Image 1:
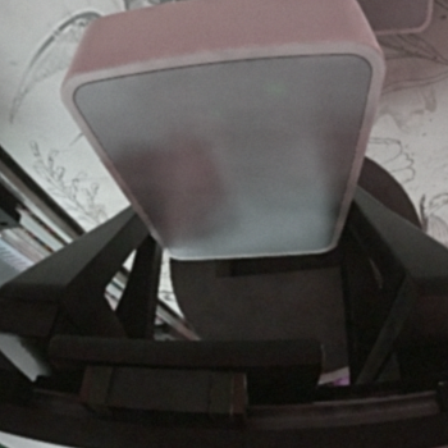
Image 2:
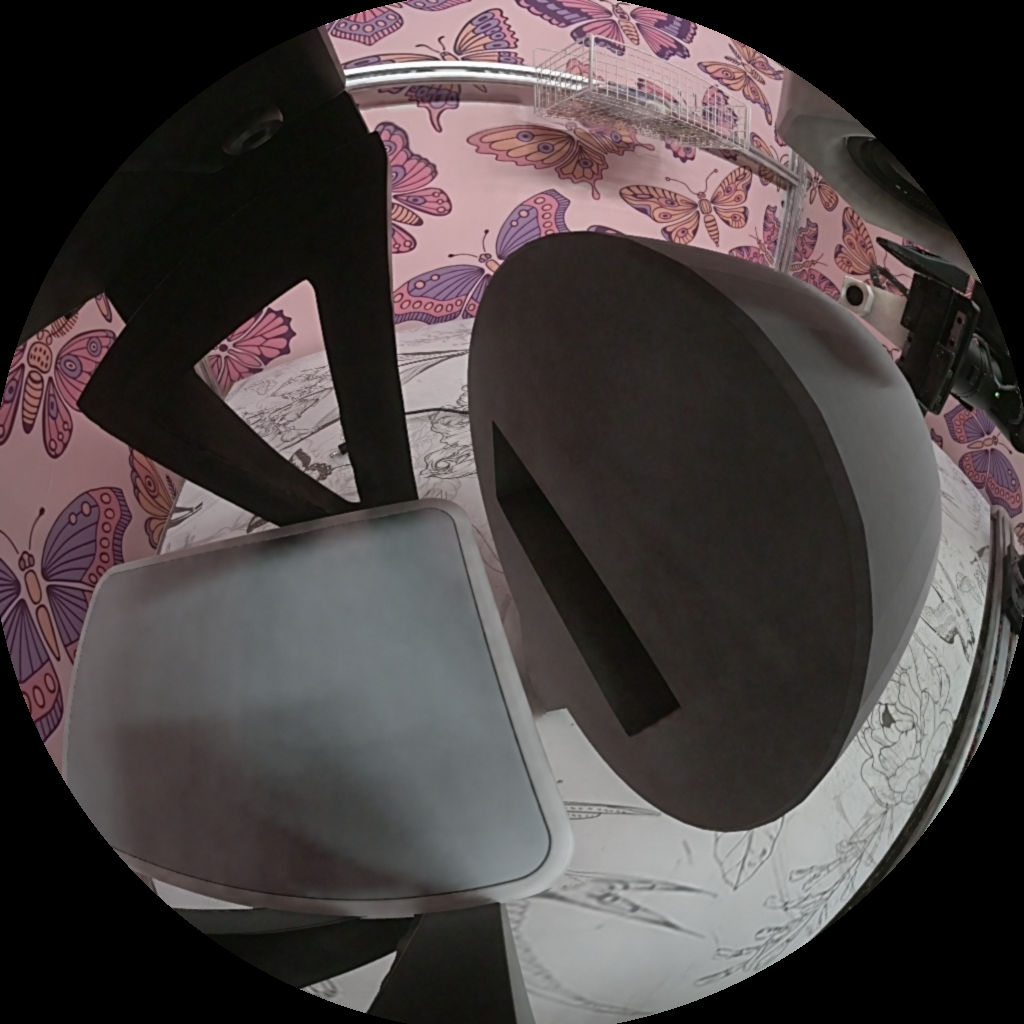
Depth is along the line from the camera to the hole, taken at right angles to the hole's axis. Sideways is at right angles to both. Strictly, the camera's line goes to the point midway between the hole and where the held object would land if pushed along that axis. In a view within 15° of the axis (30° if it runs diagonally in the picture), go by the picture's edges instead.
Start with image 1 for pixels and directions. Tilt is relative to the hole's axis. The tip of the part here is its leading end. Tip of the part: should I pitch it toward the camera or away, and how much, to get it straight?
Toward, 4°
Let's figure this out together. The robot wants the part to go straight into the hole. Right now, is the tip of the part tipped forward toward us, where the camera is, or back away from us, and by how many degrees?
Back away from us, 4 degrees.
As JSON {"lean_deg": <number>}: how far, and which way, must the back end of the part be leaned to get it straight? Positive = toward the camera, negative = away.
{"lean_deg": -4}
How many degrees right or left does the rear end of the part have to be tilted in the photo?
5° left.
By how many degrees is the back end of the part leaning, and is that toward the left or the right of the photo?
5°, toward the right.
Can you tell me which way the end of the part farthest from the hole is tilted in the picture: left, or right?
Right
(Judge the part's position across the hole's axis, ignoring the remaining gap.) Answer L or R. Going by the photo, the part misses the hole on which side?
L
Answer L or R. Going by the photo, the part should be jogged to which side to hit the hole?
R
